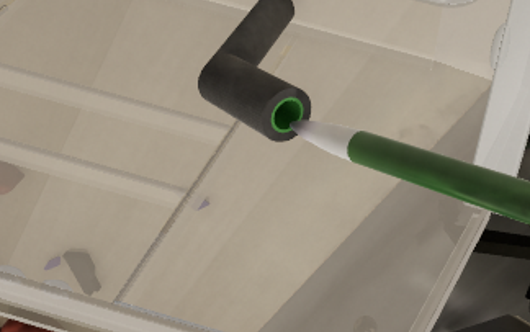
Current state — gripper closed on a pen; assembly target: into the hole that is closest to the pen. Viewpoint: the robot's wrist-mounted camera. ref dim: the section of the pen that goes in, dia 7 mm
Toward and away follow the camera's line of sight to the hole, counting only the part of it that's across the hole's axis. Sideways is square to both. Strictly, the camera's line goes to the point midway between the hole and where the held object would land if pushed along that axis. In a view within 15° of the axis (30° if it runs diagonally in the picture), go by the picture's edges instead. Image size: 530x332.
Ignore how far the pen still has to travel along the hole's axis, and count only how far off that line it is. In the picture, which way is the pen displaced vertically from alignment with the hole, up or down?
Down
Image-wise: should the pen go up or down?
Up
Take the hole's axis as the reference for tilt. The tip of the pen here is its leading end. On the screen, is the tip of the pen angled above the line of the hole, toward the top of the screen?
No
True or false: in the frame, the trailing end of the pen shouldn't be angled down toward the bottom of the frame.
False
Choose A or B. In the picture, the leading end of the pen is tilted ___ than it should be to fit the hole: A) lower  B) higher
A
